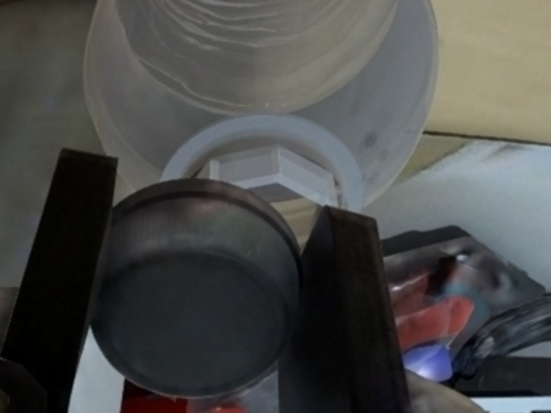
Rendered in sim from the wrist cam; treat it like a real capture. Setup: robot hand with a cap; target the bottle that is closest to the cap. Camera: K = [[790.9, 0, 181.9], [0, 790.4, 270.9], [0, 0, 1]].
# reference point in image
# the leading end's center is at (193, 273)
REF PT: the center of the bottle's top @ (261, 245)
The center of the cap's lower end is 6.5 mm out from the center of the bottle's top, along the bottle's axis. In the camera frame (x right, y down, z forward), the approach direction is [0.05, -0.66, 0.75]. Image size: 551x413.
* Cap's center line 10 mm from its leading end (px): (191, 321)
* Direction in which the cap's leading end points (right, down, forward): [0.03, -0.60, 0.80]
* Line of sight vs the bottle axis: 40 degrees
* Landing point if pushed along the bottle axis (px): (195, 243)

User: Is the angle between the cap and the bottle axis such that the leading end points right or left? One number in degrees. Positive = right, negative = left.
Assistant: -1

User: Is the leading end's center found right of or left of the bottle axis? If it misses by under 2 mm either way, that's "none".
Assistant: Left

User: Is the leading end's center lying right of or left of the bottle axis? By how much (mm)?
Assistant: 9.4 mm left

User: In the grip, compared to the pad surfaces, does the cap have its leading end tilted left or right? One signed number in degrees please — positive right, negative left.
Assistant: 0

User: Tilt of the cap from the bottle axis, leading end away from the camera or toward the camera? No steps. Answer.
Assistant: Away

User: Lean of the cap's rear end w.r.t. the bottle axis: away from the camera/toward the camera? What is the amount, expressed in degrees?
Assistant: 5 degrees toward
